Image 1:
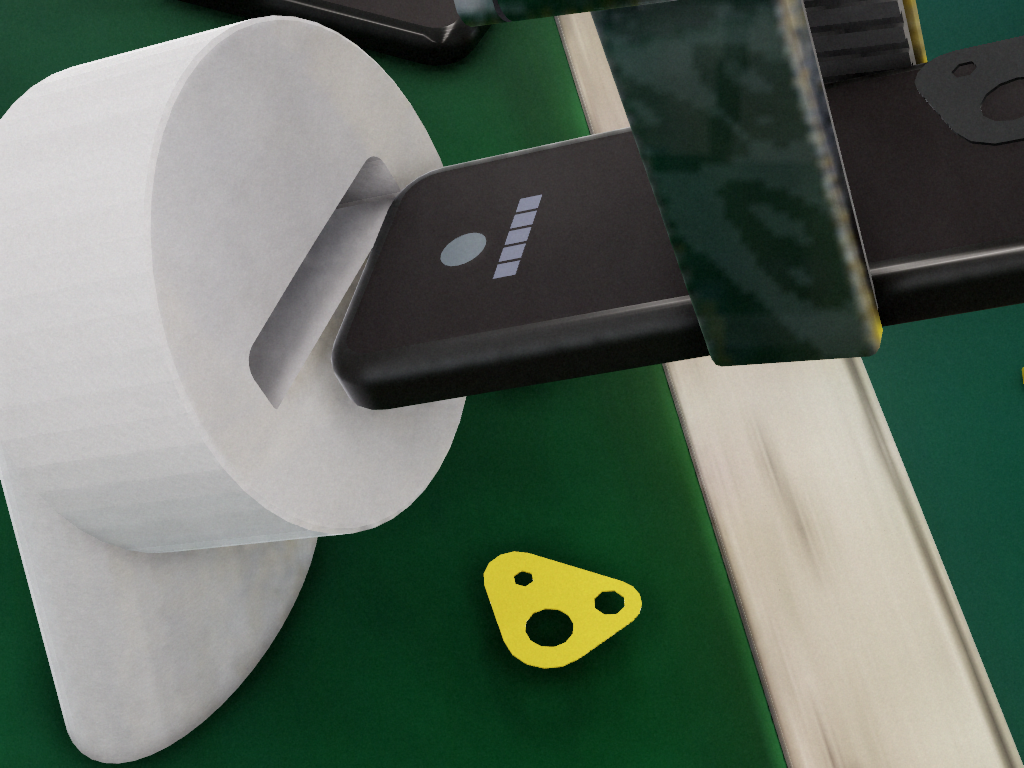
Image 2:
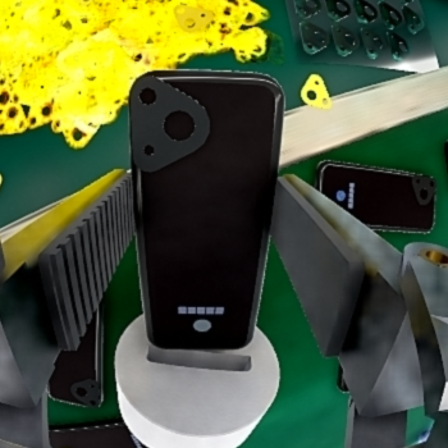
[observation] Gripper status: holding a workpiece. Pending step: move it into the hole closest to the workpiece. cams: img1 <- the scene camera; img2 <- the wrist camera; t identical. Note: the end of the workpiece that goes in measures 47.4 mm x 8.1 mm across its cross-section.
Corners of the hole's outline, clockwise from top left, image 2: (147, 344), (250, 355), (252, 372), (144, 361)
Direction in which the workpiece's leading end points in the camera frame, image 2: [-0.03, 0.89, 0.45]
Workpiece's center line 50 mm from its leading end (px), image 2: (202, 256)
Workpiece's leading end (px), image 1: (366, 290)
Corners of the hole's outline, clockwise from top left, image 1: (373, 145), (403, 194), (276, 411), (241, 361)
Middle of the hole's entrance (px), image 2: (199, 359)

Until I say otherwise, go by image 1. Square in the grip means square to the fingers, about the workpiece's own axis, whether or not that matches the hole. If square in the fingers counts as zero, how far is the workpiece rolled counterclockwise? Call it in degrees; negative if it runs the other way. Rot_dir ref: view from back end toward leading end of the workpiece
1.4
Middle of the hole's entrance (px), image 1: (326, 273)

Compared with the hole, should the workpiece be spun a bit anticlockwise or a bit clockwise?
clockwise

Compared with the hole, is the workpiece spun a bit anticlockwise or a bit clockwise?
anticlockwise

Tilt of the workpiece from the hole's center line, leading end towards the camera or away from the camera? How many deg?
Towards, 8.2 deg
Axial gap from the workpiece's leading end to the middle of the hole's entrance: 0.0042 m
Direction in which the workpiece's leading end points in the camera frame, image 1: [-0.89, 0.15, 0.43]

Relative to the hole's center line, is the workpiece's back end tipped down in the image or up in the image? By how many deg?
Up, 0.8 deg
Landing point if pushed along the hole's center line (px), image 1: (343, 294)
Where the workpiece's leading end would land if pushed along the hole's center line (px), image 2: (198, 351)
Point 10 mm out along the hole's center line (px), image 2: (202, 347)
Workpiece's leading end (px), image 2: (199, 346)

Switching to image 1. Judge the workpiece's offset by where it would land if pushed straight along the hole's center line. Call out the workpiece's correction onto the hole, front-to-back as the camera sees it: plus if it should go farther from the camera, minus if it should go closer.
-3.1 mm

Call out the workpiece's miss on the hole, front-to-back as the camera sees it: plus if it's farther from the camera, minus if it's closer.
+3.1 mm

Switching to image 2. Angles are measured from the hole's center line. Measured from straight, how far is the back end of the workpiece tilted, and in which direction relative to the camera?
2.8°, away from the camera

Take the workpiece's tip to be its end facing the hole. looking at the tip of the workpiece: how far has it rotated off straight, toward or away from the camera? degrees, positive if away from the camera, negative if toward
-2.8°
